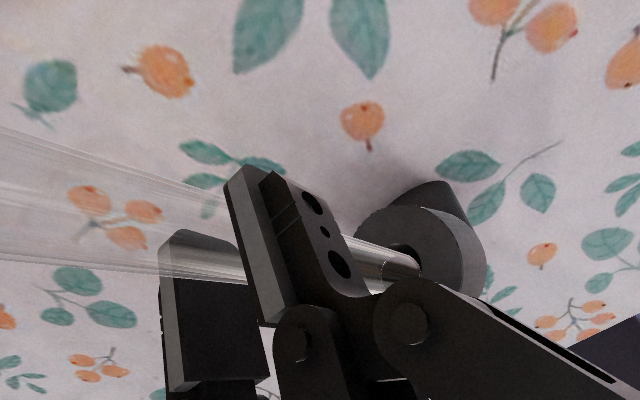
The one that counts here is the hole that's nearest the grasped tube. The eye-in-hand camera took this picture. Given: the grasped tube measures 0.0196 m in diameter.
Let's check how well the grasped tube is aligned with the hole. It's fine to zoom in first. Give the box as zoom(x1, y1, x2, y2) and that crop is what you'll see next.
zoom(320, 190, 470, 340)
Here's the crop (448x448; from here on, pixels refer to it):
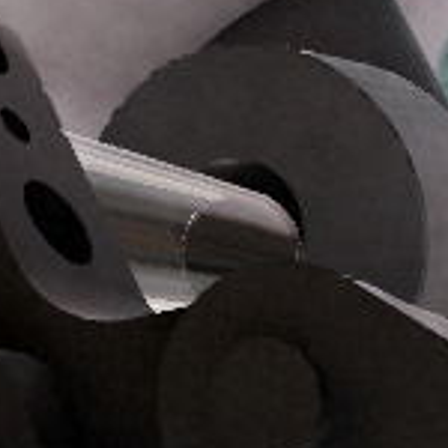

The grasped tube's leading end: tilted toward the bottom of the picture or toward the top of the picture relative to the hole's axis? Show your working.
Leading end at (239, 257)
30 mm back along its center line: (137, 236)
If it were straight, that would be at (132, 270)
The difference has a component of 33.4 px toward the top of the picture
At about 8.18 px/mm, that's 33.4 / 8.18 = 4.1 mm
Its back end leans asin(4.1 / 30) = 8° that way, so its leading end points toward the bottom of the picture
Answer: down

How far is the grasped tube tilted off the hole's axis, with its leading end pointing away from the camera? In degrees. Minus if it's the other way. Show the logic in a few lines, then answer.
If it were straight, the grasped tube would be seen about 26° from end-on
It's seen about 25° from end-on
Its back end leans 26 - 25 = 1° nearer to the camera, so its leading end points further from the camera
Answer: +1

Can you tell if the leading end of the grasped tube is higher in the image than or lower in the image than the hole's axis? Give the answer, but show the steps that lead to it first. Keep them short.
Leading end at (239, 257), hole at (236, 228)
Gap along the axis ≈ 8.5 mm
Pushed straight in, it lands at (264, 254)
Its miss has a component of 28.7 px toward the bottom of the picture
Scale that way ≈ 6.71 px/mm
Offset = 28.7 / 6.71 = 4.3 mm
Answer: lower

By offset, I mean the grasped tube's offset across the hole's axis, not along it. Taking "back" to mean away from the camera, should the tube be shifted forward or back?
back

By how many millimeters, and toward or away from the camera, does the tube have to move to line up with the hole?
4.0 mm away from the camera.
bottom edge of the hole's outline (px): (245, 300)
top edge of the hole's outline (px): (226, 158)
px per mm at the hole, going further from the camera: 6.0
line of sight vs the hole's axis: 26°
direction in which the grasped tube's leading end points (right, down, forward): [0.58, 0.24, 0.78]
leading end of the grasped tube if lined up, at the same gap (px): (210, 230)
